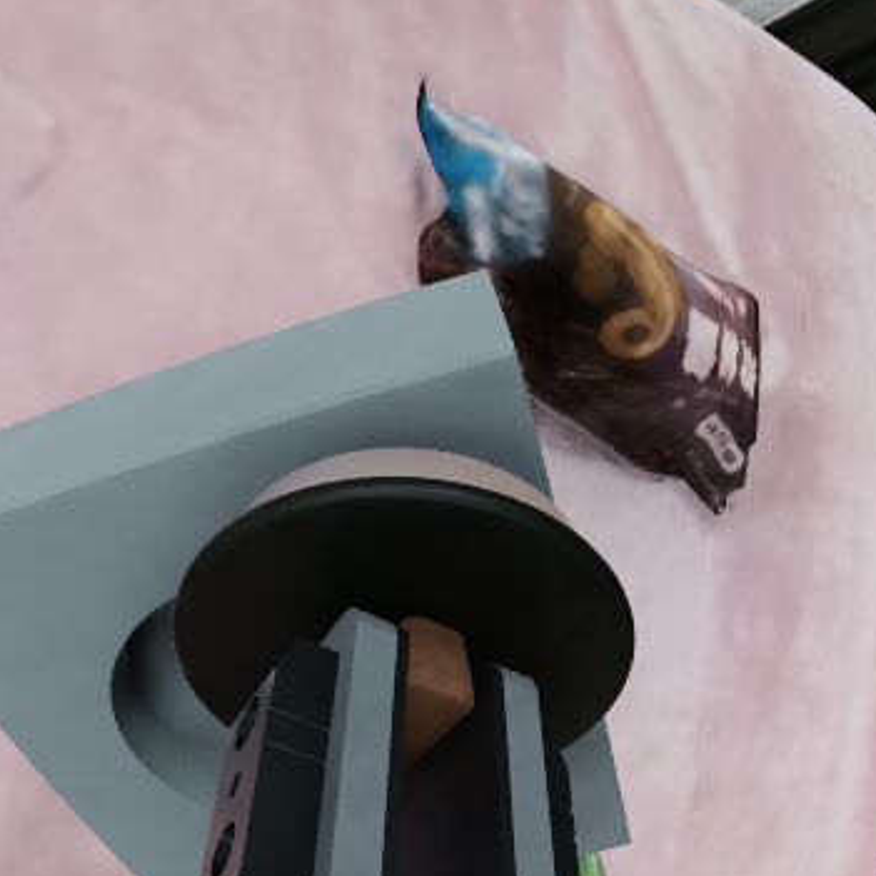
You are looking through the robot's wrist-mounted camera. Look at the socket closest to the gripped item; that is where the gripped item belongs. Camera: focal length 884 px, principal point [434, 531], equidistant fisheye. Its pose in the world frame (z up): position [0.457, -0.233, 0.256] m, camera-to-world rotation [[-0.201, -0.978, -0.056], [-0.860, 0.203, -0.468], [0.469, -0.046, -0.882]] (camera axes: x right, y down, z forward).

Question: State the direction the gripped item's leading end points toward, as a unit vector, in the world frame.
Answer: [0.62, -0.50, -0.61]

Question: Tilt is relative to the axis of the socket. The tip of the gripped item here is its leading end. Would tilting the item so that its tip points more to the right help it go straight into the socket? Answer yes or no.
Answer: no

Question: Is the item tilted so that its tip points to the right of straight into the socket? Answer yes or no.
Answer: yes

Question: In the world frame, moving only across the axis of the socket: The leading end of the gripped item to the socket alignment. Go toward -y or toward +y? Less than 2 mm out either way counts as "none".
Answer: +y

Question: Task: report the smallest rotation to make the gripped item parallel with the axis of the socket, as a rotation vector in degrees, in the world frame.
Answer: [5, 6, 0]

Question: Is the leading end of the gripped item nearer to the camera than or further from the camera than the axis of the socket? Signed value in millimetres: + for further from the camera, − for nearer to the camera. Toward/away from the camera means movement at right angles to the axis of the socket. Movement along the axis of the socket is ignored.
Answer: -35.0

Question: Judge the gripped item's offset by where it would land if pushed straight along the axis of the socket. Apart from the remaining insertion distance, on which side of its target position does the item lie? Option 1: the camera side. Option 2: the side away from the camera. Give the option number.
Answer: 1

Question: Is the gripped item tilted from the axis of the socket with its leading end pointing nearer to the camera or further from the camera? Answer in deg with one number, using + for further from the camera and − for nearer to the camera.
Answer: -7

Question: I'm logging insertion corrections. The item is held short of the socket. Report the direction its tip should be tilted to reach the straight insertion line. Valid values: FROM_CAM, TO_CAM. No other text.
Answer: FROM_CAM

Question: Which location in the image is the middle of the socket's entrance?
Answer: [298, 720]

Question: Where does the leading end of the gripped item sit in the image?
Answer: [405, 592]

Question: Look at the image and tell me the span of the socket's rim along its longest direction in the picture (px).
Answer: 379

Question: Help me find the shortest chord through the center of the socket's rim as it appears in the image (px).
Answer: 255

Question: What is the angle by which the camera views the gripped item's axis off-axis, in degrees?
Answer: 47

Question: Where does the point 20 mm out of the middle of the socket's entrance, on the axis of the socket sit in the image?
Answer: [293, 814]

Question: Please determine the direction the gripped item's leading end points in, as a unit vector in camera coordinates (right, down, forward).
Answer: [0.02, -0.68, 0.74]

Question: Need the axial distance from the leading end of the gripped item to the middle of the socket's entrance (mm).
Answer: 7.0

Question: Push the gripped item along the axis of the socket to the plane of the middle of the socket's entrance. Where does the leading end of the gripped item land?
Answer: [403, 561]
